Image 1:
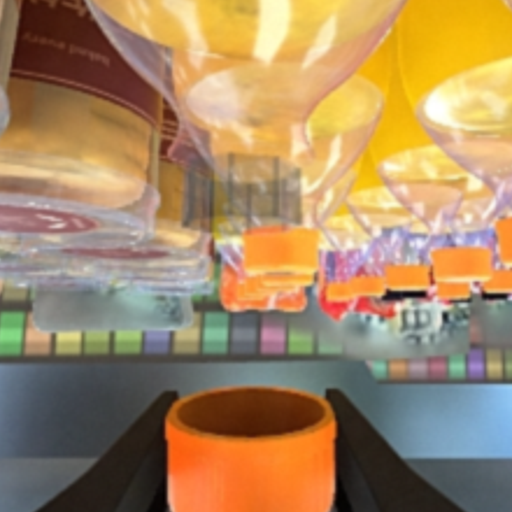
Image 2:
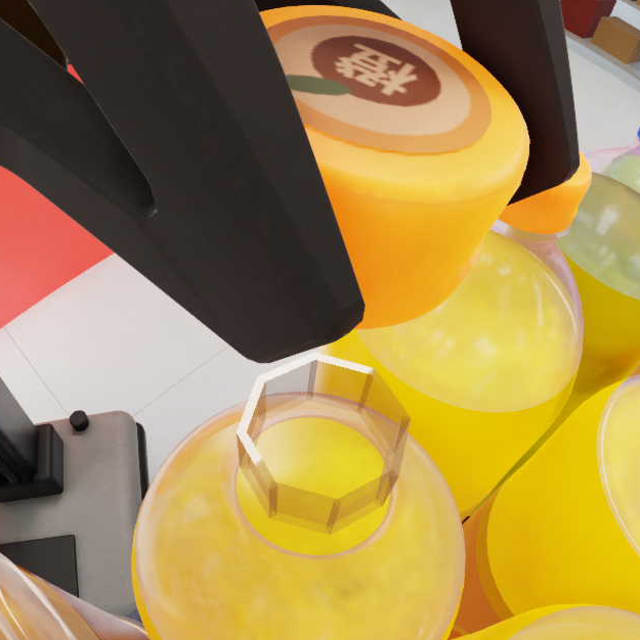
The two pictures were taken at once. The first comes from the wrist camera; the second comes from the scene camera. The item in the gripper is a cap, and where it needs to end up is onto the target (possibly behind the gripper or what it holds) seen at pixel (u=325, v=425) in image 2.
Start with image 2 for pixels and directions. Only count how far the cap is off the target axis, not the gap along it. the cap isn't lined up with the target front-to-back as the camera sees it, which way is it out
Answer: back, away from the camera
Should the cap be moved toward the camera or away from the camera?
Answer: toward the camera
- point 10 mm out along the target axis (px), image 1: (239, 272)
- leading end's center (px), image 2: (330, 202)
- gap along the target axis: 35.8 mm
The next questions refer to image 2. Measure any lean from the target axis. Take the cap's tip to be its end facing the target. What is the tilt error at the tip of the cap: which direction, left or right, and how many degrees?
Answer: Left, 7°
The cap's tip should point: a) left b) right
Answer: b
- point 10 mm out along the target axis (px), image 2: (332, 389)
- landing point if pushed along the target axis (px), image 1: (253, 220)
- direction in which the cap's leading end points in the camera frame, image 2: [-0.24, 0.31, 0.92]
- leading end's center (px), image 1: (251, 409)
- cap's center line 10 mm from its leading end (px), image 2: (354, 128)
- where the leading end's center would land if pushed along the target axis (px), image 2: (305, 383)
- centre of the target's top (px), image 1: (240, 225)
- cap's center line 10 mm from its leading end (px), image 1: (251, 466)
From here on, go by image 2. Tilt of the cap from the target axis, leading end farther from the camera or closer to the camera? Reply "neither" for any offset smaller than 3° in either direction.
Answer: farther
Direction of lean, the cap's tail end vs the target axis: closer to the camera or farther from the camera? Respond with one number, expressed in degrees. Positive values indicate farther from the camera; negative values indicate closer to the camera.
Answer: -4
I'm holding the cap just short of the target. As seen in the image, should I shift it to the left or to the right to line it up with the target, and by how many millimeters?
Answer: To the right, 3.9 mm
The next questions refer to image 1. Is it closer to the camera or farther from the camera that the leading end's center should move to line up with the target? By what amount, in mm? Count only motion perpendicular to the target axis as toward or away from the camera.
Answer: 7.2 mm farther
